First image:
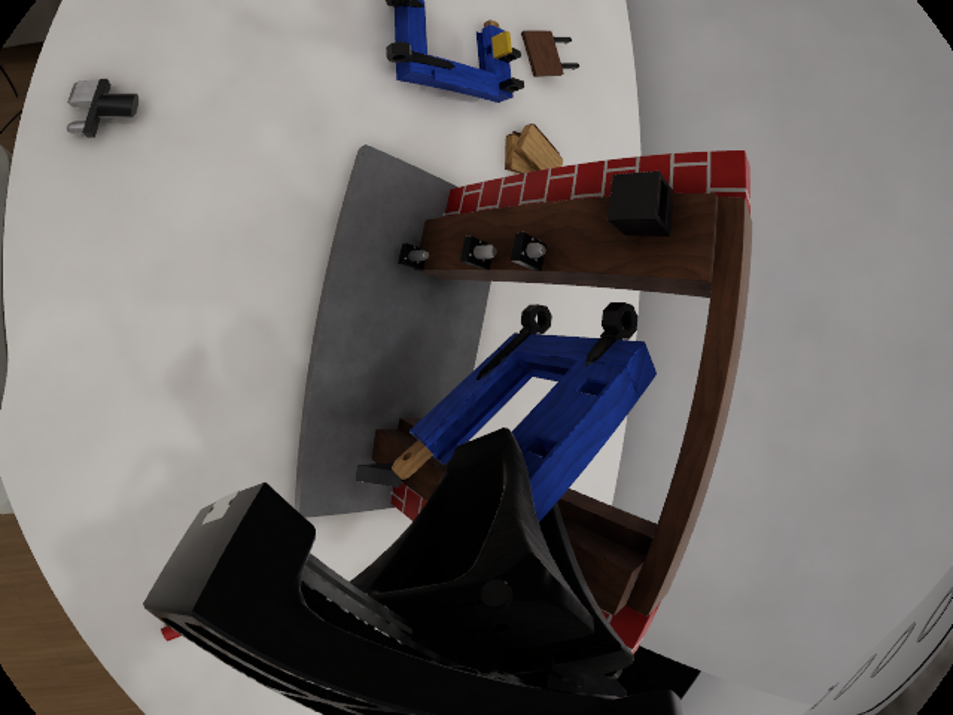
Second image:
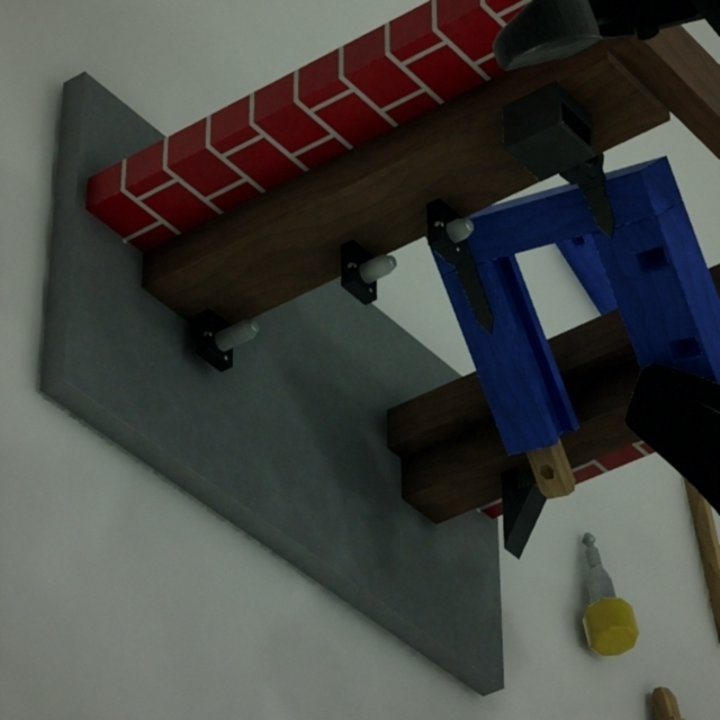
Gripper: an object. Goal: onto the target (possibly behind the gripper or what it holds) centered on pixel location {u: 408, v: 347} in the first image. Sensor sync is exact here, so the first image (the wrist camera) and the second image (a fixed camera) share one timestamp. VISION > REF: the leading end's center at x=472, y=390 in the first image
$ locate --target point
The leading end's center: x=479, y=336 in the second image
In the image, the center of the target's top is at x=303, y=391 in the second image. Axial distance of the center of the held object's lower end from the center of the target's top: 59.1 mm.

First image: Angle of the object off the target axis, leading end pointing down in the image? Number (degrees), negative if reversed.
1

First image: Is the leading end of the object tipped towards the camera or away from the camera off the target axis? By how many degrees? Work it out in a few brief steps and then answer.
Leading end at x=472, y=390
50 mm back along its center line: x=536, y=411
If it were straight, that would be at x=554, y=417
The difference has a component of 16.4 px towards the camera
At about 1.37 px/mm, that's 16.4 / 1.37 = 12.0 mm
Its rear end leans asin(12.0 / 50) = 14° that way, so its leading end points away from the camera
So: 14° away

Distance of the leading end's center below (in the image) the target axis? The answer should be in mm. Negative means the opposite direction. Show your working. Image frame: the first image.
Leading end at x=472, y=390, target at x=408, y=347
Gap along the axis ≈ 59.1 mm
Pushed straight on, it lands at x=407, y=368
Its miss has a component of 20.2 px down in the image
Scale that way ≈ 1.65 px/mm
Offset = 20.2 / 1.65 = 12.2 mm
So: 12.2

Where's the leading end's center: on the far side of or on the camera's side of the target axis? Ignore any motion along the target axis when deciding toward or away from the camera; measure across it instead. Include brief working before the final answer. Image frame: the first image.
The first image: leading end at x=472, y=390, target at x=408, y=347
The second image: leading end at x=479, y=336, target at x=303, y=391
Let g be the gap along the axis, d the offset away from the first image's camera, and s the offset downward in the first image
s ≈ 12.2 mm
In the first image it looks 36.2 mm out along the axis: 0.56 g + 0.83 d - 0.04 s = 36.2
In the second image it looks 56.6 mm out along the axis: 0.86 g + 0.39 d + 0.32 s = 56.6
Solving: g = 59.4 mm, d = 4.1 mm
So: Far side
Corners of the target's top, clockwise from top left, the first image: x=365, y=143, x=505, y=211, x=448, y=499, x=298, y=519
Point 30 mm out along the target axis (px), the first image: x=438, y=355
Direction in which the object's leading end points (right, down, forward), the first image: [-0.50, -0.09, 0.86]
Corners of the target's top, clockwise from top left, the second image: x=84, y=68, x=494, y=400, x=505, y=690, x=62, y=379
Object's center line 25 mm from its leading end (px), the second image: x=543, y=320
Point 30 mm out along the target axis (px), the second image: x=379, y=356
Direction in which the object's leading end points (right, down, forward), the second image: [-0.74, 0.19, 0.64]
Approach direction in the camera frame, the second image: [-0.80, 0.36, 0.48]
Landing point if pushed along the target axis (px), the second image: x=327, y=403

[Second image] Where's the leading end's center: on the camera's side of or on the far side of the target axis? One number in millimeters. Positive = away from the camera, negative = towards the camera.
11.0

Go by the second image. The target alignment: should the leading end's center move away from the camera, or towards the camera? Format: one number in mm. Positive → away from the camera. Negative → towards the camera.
-11.0
